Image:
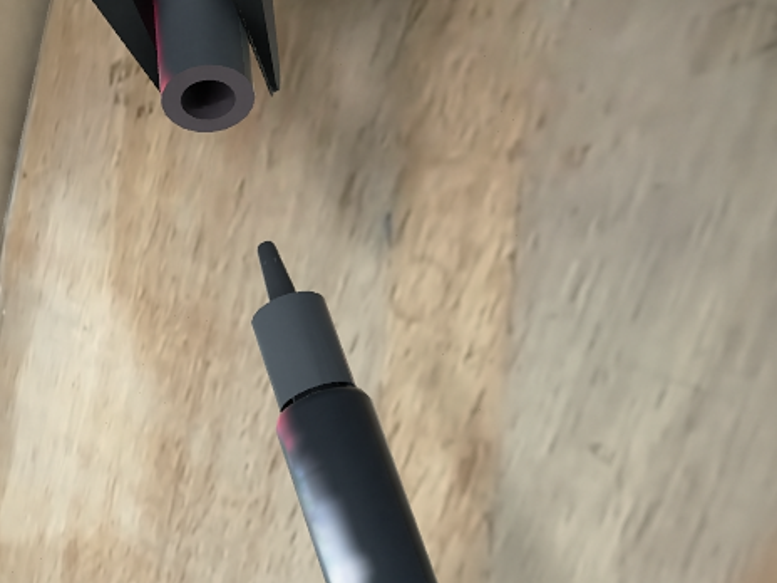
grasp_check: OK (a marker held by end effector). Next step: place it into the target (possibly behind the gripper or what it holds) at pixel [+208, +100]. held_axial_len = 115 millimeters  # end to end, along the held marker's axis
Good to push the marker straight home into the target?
No. Swing the marker's tail end 11° left, pivoting on its leading end. Move the marker 6.7 mm left and 1.7 mm closer to the camera. Then slide it straight in.
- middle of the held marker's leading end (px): (265, 245)
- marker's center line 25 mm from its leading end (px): (313, 386)
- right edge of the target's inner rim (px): (235, 97)
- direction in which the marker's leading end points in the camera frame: [-0.28, -0.91, 0.31]
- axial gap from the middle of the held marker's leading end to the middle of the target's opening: 26.8 mm
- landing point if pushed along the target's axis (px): (249, 103)
